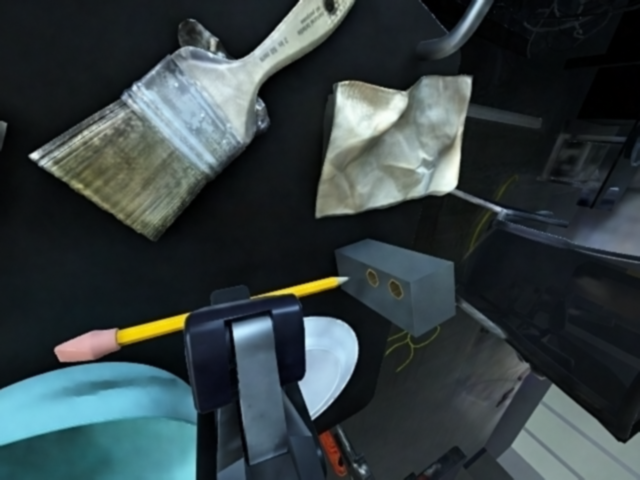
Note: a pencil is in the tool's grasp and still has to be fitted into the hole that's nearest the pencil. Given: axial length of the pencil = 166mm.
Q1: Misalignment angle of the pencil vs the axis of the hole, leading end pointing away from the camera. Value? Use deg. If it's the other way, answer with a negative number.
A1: 6
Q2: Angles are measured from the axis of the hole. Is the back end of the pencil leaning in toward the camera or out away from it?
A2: toward
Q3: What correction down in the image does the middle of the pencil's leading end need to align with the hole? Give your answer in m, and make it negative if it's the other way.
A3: 0.007
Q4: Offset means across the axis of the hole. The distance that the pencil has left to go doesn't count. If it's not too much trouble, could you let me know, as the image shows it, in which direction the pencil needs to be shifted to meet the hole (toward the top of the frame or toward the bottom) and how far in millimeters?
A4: Toward the bottom of the frame, 7 mm
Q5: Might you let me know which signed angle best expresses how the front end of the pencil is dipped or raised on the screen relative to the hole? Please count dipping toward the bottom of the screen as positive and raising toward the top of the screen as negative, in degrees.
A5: +6°
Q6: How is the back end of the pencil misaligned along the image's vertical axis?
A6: Tilted up
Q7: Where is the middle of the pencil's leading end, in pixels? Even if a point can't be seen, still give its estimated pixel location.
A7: (350, 277)
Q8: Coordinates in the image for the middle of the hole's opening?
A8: (372, 278)
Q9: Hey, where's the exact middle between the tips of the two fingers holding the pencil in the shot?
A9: (230, 300)
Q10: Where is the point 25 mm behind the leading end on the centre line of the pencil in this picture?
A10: (322, 285)
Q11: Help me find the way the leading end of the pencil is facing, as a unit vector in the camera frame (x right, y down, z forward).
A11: [0.88, -0.15, 0.46]
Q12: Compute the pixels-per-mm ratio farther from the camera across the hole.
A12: 0.7
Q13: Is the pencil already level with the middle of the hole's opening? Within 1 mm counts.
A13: No
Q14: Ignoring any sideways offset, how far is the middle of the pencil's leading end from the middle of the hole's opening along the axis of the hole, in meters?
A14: 0.018 m
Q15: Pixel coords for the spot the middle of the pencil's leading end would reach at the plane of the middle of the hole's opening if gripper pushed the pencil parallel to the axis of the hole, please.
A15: (369, 270)
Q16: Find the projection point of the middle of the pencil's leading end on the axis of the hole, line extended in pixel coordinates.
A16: (353, 286)
